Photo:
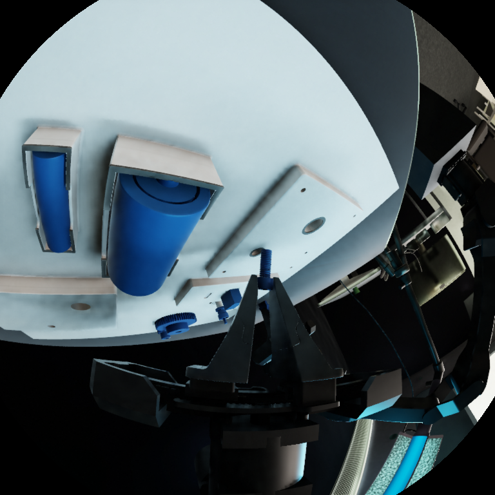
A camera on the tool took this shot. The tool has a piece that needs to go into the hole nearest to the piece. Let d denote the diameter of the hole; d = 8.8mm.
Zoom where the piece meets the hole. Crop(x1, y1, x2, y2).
crop(200, 210, 300, 310)
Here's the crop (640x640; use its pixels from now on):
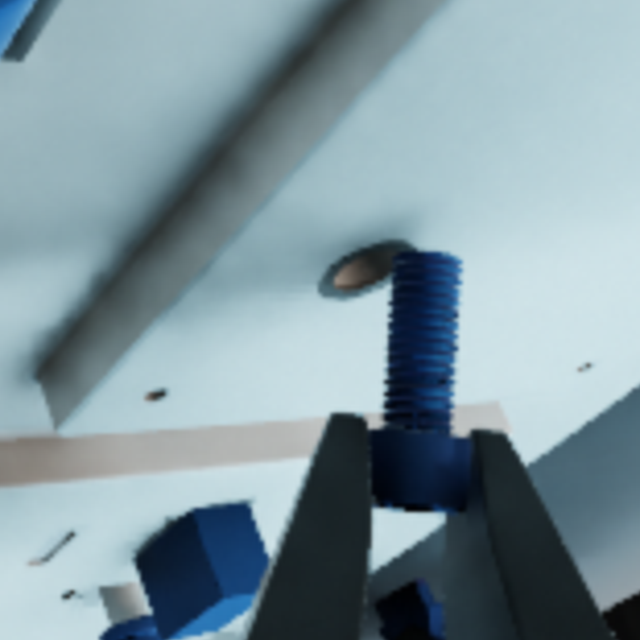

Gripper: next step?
Swing the piece's back end 28.7° to the right and 7.6° toward the viewer, pivoting on its leading end. Shift the piece 6.9 mm to the left and 4.7 mm away from the viewer. Then slide it straight in.

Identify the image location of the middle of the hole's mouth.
(367, 271)

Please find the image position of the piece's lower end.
(428, 259)

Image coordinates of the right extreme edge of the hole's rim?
(401, 255)

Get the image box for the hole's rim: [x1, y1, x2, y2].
[333, 249, 402, 291]

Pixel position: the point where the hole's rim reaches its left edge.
(334, 286)

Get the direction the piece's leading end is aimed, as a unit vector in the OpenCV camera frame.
[0.09, -0.96, 0.26]

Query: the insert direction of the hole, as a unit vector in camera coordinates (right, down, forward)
[-0.36, -0.82, 0.45]

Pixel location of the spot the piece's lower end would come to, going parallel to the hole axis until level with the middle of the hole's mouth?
(414, 230)

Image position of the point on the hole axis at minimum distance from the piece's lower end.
(380, 299)

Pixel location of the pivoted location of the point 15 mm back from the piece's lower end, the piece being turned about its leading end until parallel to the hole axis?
(482, 373)
